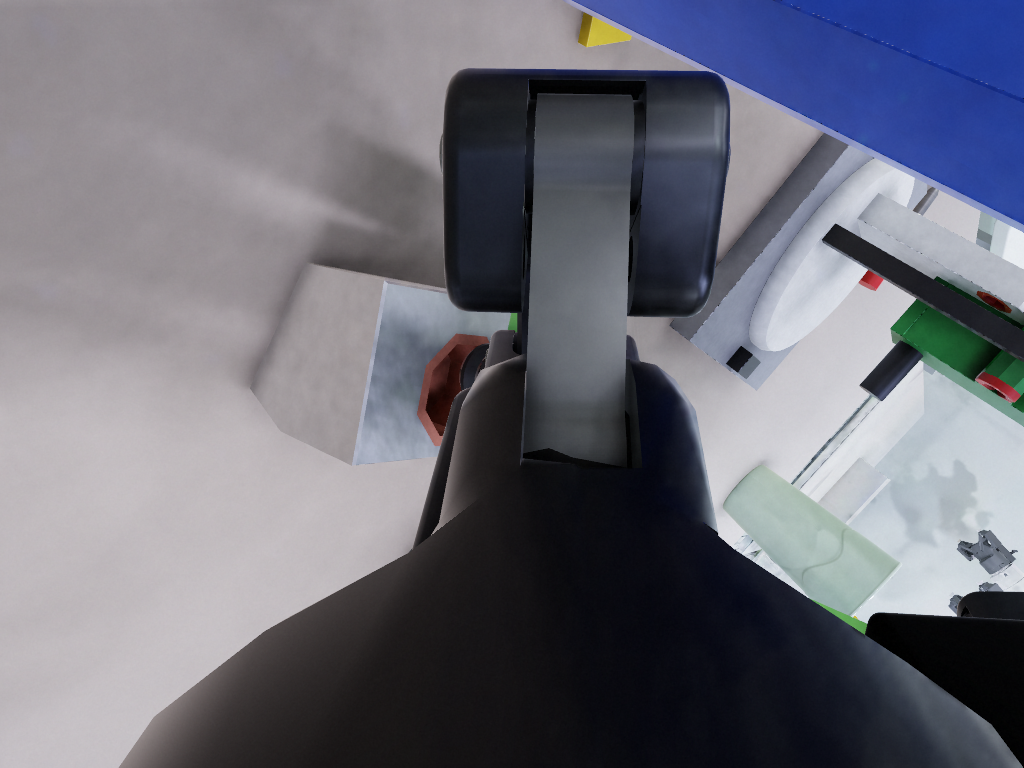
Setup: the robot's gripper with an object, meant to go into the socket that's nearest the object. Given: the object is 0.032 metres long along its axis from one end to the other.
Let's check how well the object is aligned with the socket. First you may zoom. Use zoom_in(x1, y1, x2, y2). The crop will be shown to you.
zoom_in(400, 240, 600, 440)
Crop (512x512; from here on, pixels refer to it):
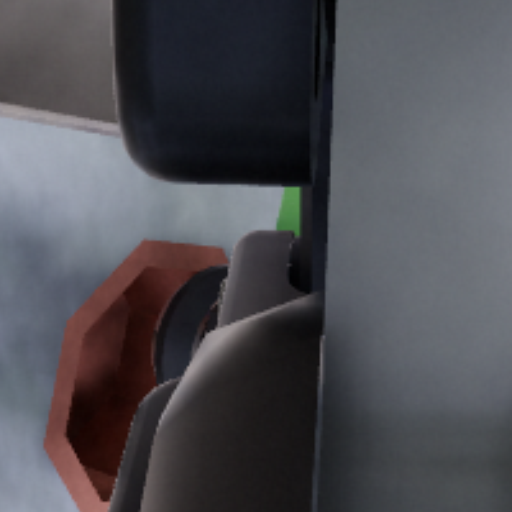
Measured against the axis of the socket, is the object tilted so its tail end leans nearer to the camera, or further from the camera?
nearer
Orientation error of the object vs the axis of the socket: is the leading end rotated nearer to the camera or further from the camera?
further
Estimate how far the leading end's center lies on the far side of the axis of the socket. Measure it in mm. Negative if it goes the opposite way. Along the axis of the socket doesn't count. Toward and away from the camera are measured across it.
3.4
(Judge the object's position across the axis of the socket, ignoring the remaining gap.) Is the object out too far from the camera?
Yes
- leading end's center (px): (197, 337)
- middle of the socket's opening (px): (156, 385)
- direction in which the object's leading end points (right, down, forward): [-0.73, -0.23, 0.64]
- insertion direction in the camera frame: [-0.78, -0.24, 0.58]
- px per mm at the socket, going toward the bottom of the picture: 9.3
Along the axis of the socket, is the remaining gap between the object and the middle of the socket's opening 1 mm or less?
yes
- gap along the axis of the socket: 0.6 mm
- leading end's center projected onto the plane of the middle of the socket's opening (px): (193, 336)
